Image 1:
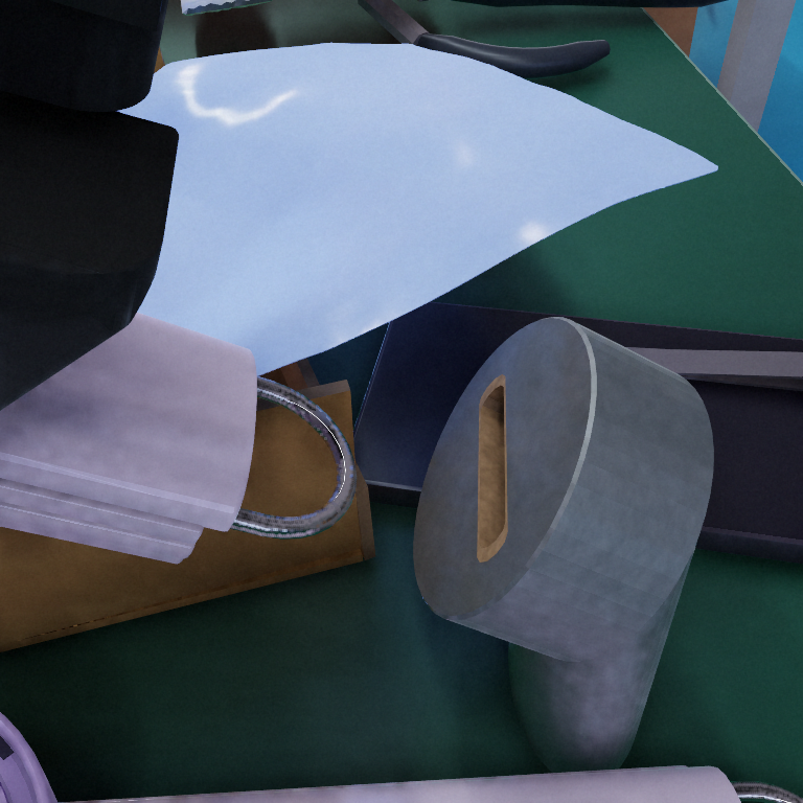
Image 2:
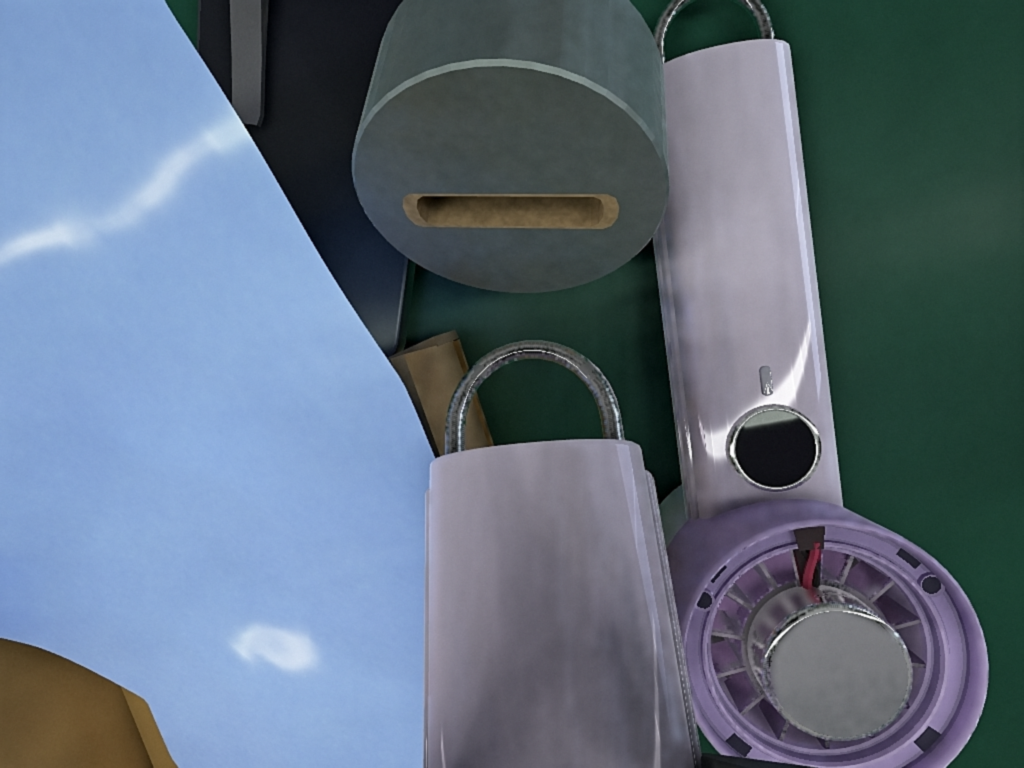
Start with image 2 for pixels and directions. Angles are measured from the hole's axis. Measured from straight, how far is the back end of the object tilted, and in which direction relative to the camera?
2°, toward the camera
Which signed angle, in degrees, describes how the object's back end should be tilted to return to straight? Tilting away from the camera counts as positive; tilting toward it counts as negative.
+2°
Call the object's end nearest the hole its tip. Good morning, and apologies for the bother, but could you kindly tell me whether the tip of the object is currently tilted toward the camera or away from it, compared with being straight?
Away
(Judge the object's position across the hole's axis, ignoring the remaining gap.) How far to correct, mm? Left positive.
5.2 mm
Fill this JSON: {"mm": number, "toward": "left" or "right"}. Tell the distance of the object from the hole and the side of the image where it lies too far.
{"mm": 5.2, "toward": "right"}
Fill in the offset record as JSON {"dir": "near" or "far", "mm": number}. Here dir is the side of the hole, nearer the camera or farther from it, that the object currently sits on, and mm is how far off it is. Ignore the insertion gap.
{"dir": "far", "mm": 12.8}
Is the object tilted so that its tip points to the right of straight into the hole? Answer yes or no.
no
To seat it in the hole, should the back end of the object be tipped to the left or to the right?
left
